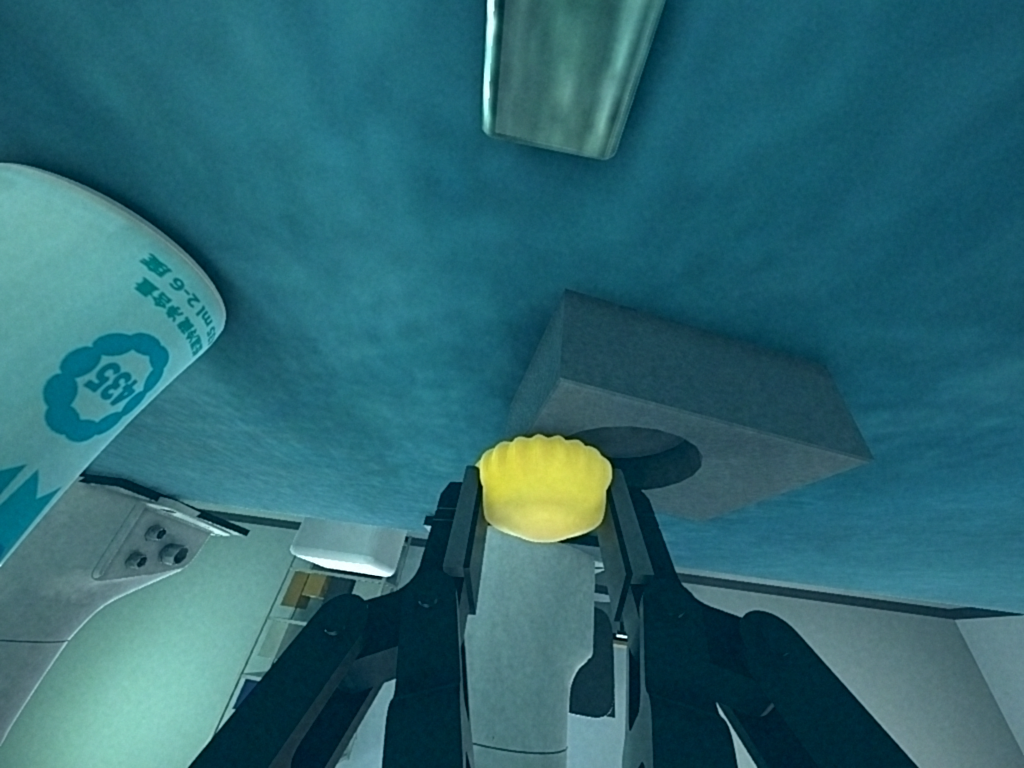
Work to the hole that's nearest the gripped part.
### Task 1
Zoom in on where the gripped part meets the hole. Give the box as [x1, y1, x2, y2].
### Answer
[330, 210, 770, 650]
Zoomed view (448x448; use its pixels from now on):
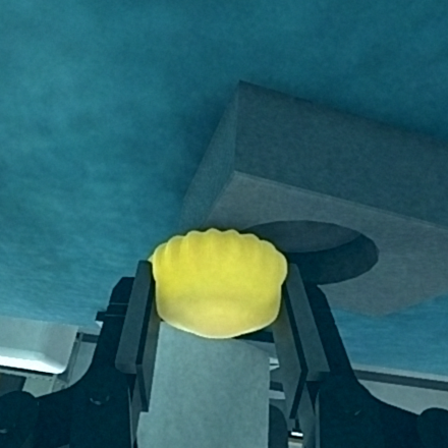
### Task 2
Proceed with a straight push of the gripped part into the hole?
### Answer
Not yet. Swing the gripped part's tail end 6° to the left and 5° away from the viewer, pivoting on its leading end. Move the gripped part 26 mm to the right and 2 mm toward the viewer. Then guide it straight in.
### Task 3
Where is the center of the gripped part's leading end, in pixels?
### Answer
(216,262)
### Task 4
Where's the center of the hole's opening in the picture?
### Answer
(296,258)
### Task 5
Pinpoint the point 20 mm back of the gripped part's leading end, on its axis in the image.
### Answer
(217,322)
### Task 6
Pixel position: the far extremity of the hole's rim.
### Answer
(289,285)
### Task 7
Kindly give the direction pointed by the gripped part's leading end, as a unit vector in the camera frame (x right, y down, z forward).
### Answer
[0.05, -0.74, 0.67]
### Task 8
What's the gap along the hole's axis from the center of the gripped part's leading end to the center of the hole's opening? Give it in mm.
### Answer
3 mm
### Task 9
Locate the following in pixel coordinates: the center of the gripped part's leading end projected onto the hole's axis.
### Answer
(296,265)
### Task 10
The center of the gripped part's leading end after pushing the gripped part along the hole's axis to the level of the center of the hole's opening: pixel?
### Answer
(216,255)
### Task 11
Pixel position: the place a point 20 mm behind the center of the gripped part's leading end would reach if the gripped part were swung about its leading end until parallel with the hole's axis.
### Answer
(211,323)
